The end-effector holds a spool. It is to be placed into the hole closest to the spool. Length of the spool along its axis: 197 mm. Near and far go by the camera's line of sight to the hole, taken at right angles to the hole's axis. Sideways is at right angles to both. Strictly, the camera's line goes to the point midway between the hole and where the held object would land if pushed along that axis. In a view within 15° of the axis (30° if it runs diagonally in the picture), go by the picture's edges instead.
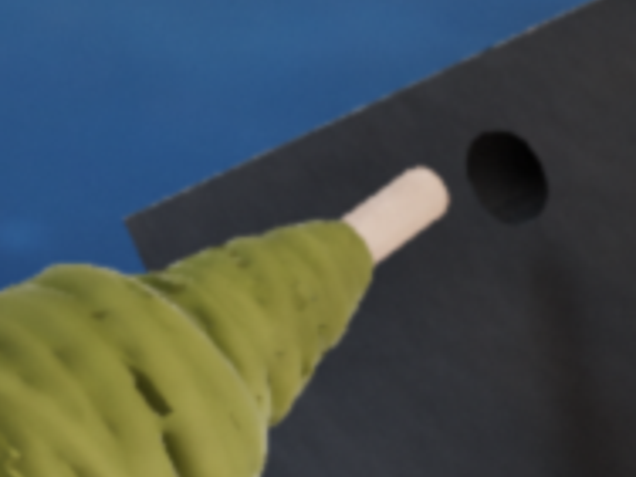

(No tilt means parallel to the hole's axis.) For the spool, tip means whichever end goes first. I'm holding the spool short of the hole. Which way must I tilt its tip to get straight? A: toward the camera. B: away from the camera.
B
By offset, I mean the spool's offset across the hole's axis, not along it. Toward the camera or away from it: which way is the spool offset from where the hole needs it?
Toward
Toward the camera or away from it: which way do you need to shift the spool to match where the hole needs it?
Away
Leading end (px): (431, 188)
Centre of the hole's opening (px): (506, 177)
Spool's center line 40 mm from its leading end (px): (64, 457)
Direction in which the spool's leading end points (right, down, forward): [0.70, -0.41, 0.59]
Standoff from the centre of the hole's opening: 0.011 m
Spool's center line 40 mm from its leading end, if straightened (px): (66, 368)
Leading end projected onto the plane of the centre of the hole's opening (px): (514, 147)
